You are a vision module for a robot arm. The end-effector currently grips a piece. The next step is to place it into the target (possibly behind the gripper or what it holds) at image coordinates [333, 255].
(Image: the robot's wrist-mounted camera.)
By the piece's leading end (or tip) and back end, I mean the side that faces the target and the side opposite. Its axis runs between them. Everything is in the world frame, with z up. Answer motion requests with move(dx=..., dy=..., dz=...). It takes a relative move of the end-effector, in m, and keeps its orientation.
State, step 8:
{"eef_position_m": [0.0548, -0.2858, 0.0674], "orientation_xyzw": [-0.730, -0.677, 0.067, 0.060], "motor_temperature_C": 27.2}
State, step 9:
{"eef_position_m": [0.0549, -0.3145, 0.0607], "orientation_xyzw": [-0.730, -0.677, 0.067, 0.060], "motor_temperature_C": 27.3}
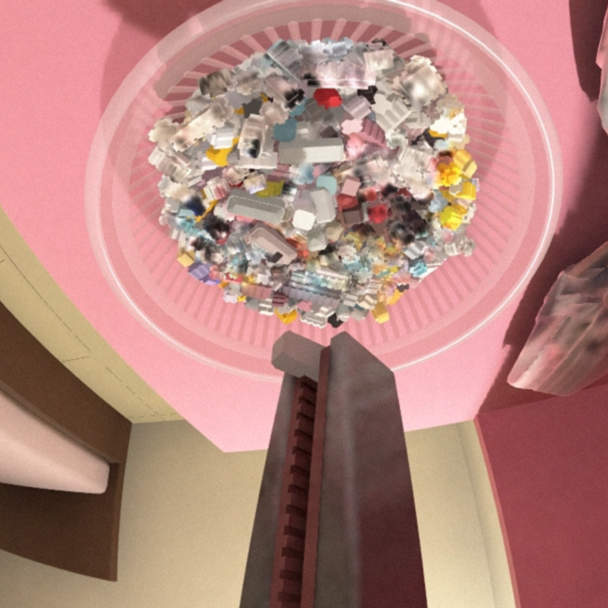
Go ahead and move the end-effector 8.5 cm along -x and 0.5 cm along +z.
move(dx=-0.0850, dy=0.0000, dz=0.0050)
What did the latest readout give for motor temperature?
27.3 C
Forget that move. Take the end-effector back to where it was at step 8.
move(dx=-0.0001, dy=0.0287, dz=0.0067)
